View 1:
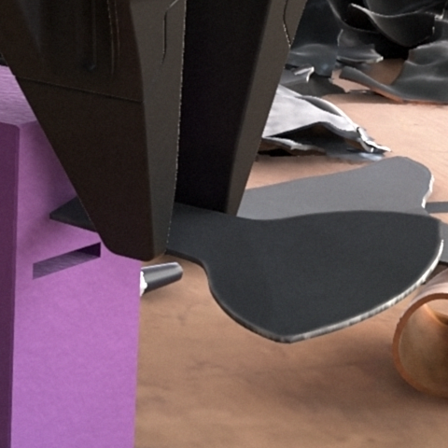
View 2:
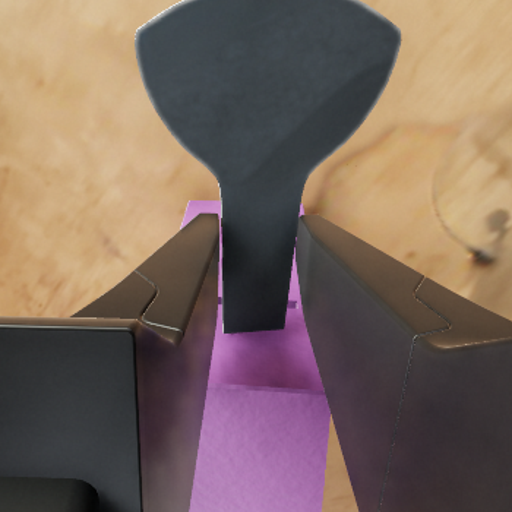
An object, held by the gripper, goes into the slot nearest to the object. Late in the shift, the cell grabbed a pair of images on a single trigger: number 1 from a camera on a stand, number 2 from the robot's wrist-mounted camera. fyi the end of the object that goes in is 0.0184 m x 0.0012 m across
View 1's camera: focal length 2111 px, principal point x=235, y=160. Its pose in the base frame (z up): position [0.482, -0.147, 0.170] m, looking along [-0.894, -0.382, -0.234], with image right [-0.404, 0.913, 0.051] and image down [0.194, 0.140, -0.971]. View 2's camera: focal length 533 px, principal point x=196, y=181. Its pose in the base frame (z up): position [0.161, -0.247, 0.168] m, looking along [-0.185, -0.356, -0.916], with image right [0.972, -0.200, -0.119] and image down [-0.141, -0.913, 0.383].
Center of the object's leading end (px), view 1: x=73, y=201
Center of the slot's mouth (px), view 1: x=67, y=260
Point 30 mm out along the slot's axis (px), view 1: x=199, y=293
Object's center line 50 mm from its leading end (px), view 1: x=296, y=259
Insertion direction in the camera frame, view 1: [-0.83, -0.17, 0.53]
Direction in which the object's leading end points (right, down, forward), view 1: [-0.81, -0.19, 0.56]
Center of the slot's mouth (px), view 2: x=254, y=302
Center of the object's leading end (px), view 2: x=253, y=330
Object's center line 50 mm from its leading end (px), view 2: x=266, y=110
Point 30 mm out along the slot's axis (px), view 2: x=256, y=189
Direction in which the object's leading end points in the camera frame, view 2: [-0.01, 0.93, 0.37]
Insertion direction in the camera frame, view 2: [0.03, 0.92, 0.38]
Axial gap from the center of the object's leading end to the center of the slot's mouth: 1 mm
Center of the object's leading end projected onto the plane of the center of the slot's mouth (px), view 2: x=253, y=332
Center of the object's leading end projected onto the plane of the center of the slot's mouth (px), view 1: x=69, y=200
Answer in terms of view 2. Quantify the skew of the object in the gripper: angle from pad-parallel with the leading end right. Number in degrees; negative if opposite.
0
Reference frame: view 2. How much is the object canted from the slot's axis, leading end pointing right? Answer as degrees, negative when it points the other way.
-2
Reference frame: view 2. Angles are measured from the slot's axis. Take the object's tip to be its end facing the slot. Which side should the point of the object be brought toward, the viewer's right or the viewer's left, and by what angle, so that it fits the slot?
The viewer's right, 2°
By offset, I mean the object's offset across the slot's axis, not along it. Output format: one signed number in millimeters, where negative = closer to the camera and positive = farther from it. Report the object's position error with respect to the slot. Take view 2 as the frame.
-11
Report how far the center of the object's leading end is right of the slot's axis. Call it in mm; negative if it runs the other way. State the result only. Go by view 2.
0
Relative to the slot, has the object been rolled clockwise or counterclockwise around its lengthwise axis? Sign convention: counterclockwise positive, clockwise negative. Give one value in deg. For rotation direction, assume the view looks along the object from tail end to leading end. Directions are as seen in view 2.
13
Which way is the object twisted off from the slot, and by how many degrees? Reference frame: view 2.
Counterclockwise, 13°
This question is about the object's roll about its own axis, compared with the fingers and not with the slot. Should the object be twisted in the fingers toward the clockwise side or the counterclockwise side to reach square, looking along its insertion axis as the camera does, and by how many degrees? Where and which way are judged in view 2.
the clockwise side, 8 degrees
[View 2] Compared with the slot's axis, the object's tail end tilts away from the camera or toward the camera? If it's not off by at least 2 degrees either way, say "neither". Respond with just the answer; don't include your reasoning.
neither
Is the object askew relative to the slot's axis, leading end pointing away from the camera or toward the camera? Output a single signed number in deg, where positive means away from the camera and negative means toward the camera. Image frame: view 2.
-1
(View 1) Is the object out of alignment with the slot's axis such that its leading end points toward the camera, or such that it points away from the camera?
Away
